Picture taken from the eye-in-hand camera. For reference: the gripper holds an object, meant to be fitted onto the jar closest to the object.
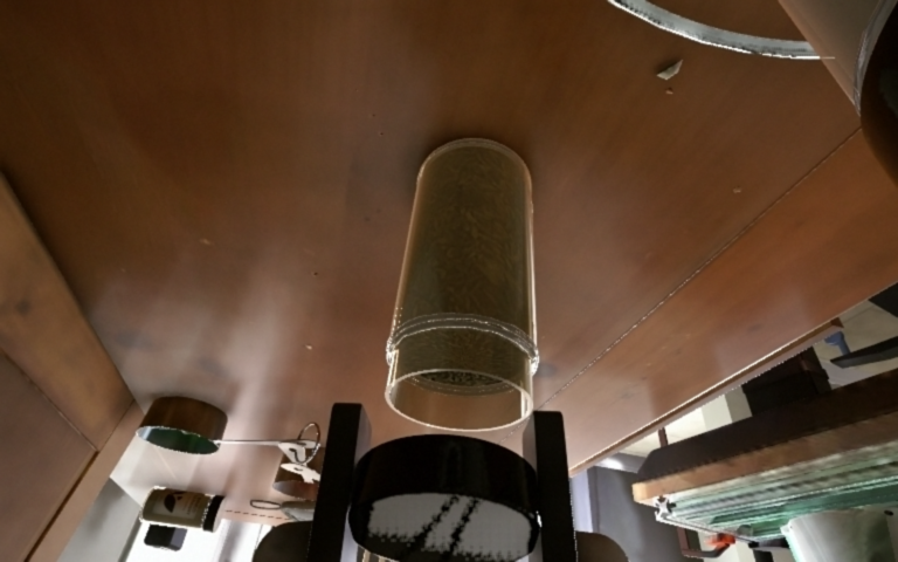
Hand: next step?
Swing the object's tail end 11° farther from the camera, pivoting on its leading end. Shift the object 1.6 mm right and 1.8 mm closer to the camera. Then push it straight on.
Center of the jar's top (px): [458, 403]
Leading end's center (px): [446, 482]
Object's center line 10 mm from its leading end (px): [443, 525]
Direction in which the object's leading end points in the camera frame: [0.05, -0.66, 0.75]
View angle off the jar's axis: 67°

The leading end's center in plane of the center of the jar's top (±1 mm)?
No
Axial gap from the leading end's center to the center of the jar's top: 19.8 mm
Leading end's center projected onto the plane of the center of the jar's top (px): [452, 405]
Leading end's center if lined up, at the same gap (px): [452, 481]
